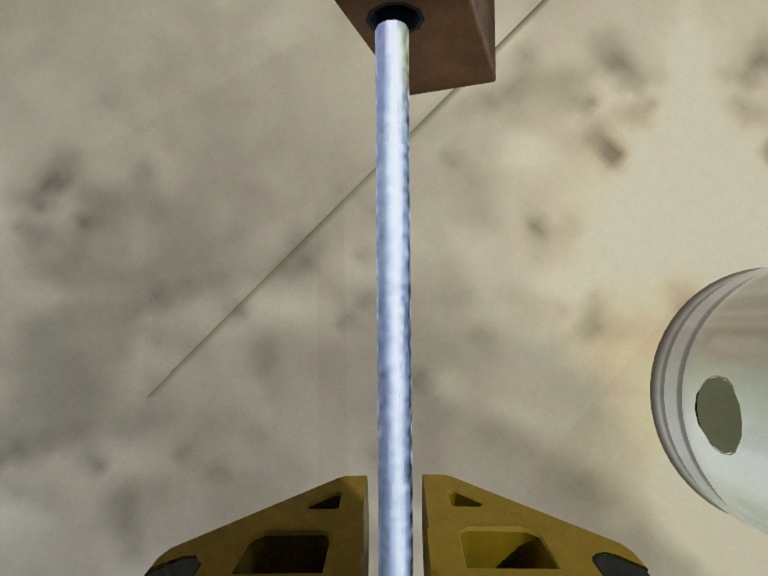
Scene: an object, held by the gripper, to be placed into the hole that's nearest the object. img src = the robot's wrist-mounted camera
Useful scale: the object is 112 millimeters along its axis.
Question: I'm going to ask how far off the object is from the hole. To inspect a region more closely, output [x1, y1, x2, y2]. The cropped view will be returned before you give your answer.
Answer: [270, 0, 490, 220]
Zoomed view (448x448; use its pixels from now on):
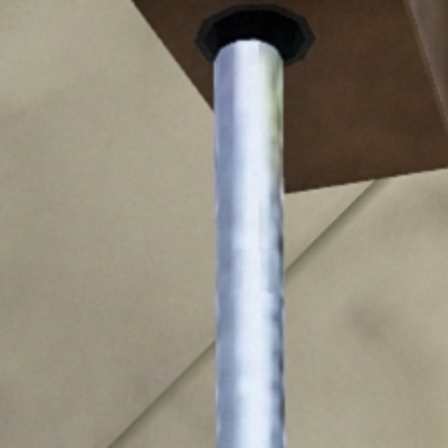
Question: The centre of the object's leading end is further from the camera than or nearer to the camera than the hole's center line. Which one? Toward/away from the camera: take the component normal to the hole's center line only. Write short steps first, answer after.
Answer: Leading end at (248, 55), hole at (254, 40)
Gap along the axis ≈ 2.4 mm
Pushed straight in, it lands at (247, 30)
Its miss has a component of 9.9 px nearer to the camera
Scale that way ≈ 6.42 px/mm
Offset = 9.9 / 6.42 = 1.5 mm
=> nearer
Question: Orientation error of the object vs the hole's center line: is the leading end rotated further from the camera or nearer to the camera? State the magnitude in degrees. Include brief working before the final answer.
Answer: If it were straight, the object would be seen about 59° from end-on
It's seen about 61° from end-on
Its tail end leans 61 - 59 = 2° further from the camera, so its leading end points nearer to the camera
=> nearer, 2 degrees
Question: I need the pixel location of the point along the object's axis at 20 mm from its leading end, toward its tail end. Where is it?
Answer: (249, 273)
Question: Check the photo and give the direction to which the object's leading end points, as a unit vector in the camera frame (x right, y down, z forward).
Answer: [-0.01, -1.00, 0.04]
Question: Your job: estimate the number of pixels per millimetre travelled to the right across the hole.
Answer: 10.8
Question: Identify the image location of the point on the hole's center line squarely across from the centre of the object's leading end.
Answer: (254, 65)
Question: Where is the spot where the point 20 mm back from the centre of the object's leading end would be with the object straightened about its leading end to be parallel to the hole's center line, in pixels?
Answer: (248, 270)
